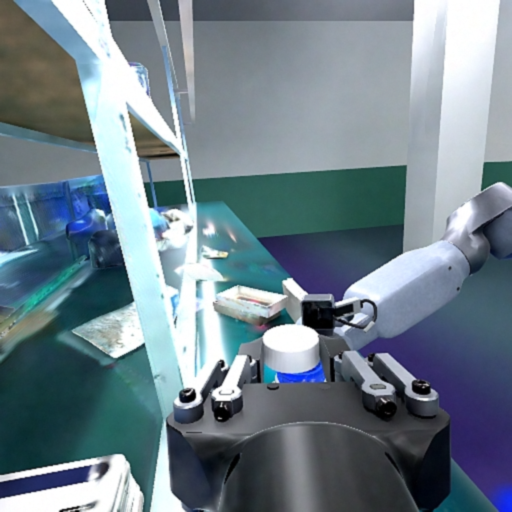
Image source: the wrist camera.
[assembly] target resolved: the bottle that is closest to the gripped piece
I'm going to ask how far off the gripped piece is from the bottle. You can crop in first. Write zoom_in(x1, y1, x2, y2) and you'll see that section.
zoom_in(220, 300, 340, 420)
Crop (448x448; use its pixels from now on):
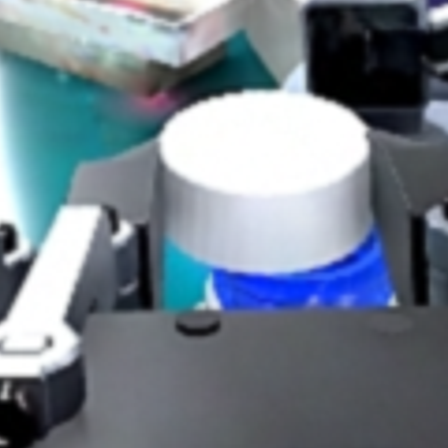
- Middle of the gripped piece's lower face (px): (267, 215)
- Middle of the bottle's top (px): (301, 231)
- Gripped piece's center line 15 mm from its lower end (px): (263, 136)
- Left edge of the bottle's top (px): (215, 231)
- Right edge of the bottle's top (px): (388, 230)
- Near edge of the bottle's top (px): (304, 281)
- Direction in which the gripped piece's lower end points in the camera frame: [0.06, 0.97, 0.23]
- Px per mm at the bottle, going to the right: 5.7
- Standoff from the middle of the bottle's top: 4 mm
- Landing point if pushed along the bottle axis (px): (267, 236)
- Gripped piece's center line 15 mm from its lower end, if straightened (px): (263, 136)
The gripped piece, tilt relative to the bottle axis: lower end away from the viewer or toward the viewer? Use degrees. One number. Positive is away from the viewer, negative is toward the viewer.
-1
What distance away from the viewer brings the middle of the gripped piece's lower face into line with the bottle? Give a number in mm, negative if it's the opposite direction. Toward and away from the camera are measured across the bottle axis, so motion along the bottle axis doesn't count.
+2
